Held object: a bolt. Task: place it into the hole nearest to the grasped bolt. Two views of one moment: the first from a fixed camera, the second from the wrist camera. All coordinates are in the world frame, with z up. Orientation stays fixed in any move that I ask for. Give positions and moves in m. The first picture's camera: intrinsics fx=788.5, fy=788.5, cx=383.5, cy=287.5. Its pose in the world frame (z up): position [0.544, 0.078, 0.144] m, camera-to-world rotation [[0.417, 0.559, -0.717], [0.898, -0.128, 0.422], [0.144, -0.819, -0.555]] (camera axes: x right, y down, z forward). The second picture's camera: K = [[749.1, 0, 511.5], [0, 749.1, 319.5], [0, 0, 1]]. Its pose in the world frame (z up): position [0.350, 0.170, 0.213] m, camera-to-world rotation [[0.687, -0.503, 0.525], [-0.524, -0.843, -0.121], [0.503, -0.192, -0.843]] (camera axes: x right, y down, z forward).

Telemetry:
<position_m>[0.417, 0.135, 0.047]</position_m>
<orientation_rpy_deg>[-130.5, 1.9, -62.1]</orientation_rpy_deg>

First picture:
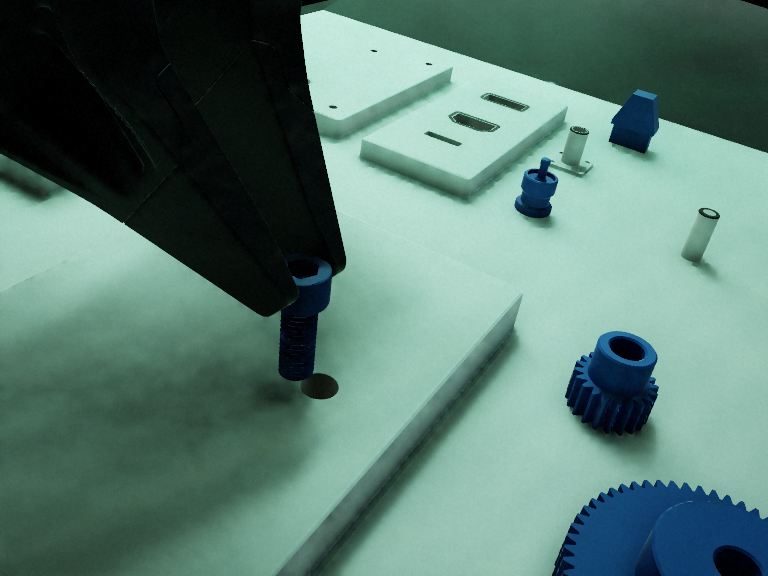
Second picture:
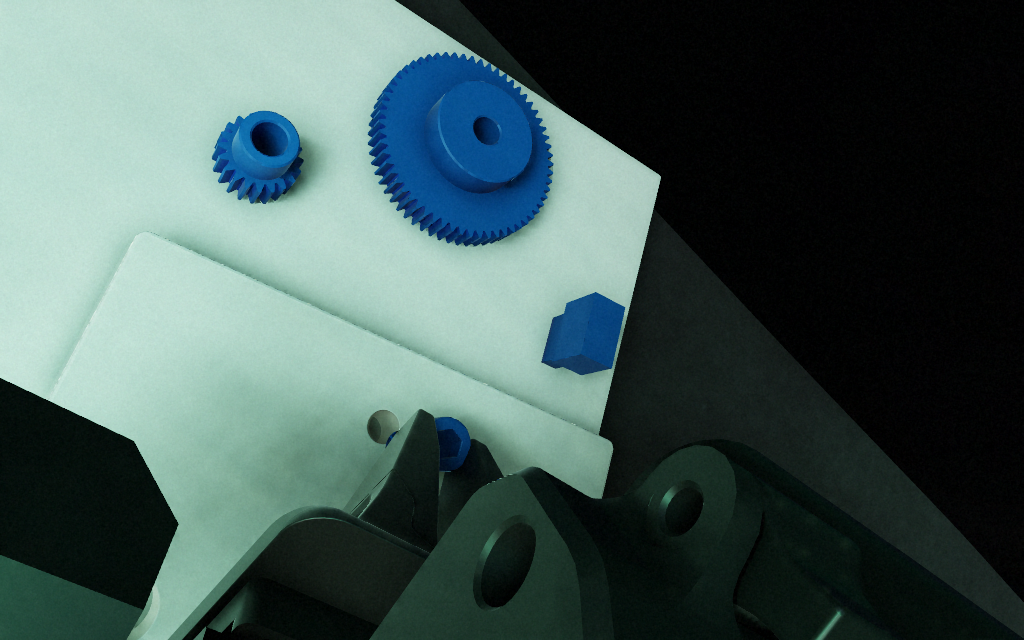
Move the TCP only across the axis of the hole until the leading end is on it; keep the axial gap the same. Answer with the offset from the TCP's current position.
[0.001, 0.006, 0.000]

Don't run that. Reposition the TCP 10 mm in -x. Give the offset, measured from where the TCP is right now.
[-0.010, 0.000, 0.000]
